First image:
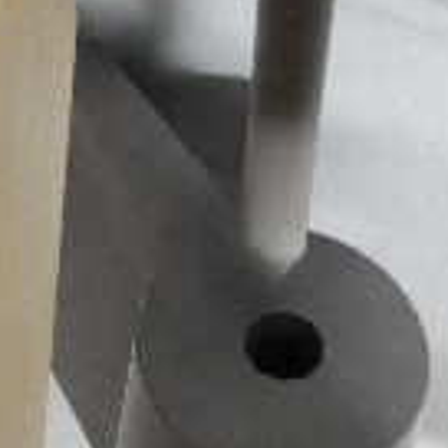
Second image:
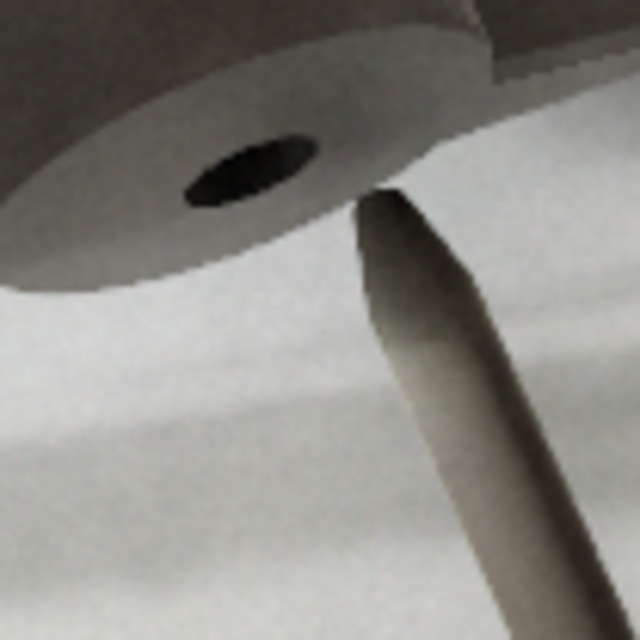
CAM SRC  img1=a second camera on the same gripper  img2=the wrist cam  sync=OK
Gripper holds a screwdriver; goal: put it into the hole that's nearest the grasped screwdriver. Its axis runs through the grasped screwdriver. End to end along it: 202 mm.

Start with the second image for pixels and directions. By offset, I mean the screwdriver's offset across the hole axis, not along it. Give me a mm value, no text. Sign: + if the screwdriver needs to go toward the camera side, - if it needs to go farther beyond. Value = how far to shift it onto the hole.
4.5

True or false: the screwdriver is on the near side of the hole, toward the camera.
False

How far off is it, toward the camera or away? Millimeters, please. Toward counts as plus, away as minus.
-4.5 mm

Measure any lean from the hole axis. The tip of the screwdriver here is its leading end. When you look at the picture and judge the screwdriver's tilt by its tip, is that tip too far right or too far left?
The tip is too far right.

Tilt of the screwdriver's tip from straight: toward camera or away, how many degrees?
Away, 15.1°

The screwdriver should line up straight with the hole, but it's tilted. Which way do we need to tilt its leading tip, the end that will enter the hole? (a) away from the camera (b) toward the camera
b

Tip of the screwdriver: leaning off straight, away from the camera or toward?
Away

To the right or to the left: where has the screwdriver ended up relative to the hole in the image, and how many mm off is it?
To the right, 5.1 mm
